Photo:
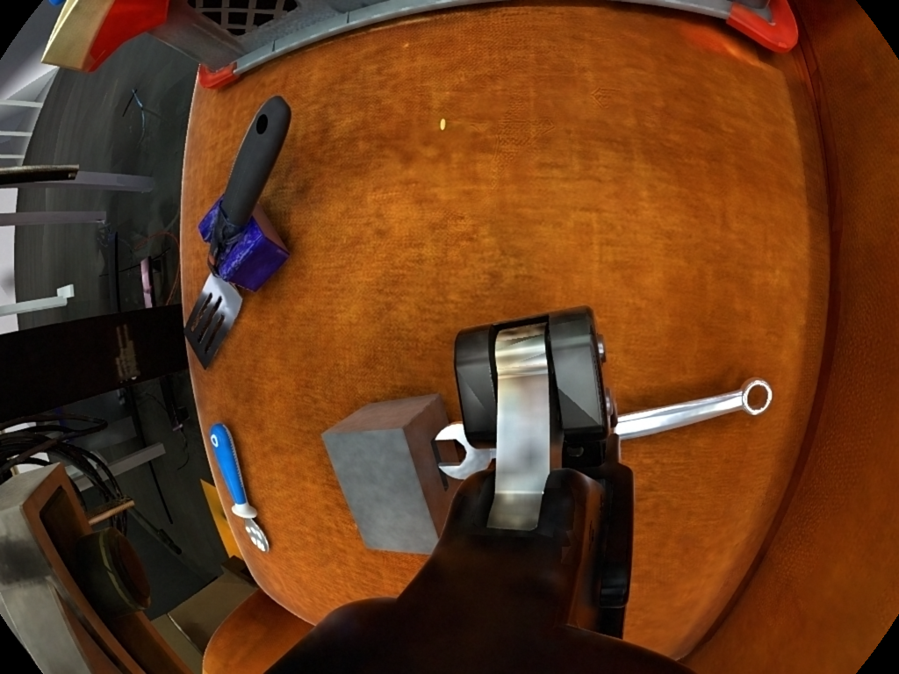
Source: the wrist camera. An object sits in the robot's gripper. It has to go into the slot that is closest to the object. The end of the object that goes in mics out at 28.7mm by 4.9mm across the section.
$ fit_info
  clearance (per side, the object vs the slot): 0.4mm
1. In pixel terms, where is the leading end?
[436, 453]

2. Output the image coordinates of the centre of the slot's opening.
[439, 465]

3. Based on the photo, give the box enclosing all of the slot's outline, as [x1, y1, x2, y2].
[430, 436, 449, 492]

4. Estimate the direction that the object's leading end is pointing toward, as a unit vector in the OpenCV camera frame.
[-0.95, 0.18, 0.26]

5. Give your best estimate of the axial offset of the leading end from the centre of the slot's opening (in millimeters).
0.7 mm

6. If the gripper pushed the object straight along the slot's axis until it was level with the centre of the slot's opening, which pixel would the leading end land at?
[435, 453]

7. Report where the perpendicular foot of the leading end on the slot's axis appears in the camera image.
[441, 465]

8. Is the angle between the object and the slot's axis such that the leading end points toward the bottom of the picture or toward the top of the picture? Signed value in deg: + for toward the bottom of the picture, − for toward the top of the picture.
1

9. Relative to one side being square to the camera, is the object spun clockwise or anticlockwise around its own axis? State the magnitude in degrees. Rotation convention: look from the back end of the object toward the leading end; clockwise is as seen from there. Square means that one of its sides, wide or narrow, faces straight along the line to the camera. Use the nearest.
anticlockwise, 17°

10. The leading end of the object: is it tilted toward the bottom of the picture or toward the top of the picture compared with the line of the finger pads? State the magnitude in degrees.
0°

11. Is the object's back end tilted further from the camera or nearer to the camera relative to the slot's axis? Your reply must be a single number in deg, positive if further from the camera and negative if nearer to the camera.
6

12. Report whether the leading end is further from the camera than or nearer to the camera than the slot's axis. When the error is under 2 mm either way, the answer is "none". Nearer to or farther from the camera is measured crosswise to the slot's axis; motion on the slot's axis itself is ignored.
nearer

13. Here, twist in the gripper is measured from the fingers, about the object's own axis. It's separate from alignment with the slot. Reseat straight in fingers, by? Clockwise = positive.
-8°

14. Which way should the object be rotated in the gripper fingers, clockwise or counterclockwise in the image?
Counterclockwise

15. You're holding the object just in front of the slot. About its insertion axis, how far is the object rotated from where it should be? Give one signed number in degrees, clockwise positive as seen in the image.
+9°

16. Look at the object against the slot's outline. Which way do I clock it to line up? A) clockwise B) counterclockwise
B
